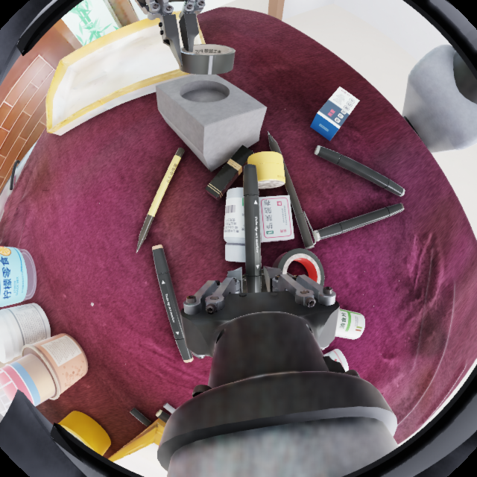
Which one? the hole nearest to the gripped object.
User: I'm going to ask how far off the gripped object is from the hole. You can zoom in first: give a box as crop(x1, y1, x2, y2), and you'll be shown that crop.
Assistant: crop(160, 40, 260, 140)
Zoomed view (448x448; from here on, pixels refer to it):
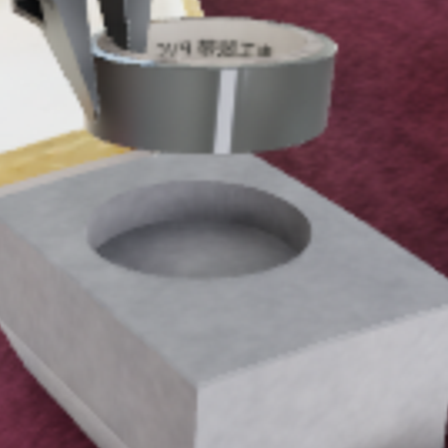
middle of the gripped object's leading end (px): (205, 119)
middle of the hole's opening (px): (198, 225)
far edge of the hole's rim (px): (201, 180)
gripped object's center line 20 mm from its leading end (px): (209, 44)
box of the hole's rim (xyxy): [83, 180, 311, 279]
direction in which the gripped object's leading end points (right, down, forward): [-0.12, 0.46, 0.88]
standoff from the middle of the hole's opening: 31 mm
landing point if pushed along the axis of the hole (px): (198, 223)
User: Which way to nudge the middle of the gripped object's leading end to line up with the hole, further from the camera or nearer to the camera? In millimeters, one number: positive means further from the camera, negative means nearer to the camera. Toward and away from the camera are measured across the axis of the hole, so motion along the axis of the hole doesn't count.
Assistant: -1
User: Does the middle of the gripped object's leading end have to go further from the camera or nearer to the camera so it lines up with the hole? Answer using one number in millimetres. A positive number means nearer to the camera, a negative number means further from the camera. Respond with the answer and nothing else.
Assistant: 1
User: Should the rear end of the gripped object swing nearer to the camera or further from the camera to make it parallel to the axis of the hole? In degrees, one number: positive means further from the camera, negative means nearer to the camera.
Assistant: -4
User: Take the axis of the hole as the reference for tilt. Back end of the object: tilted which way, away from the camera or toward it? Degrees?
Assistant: Away from the camera, 4°
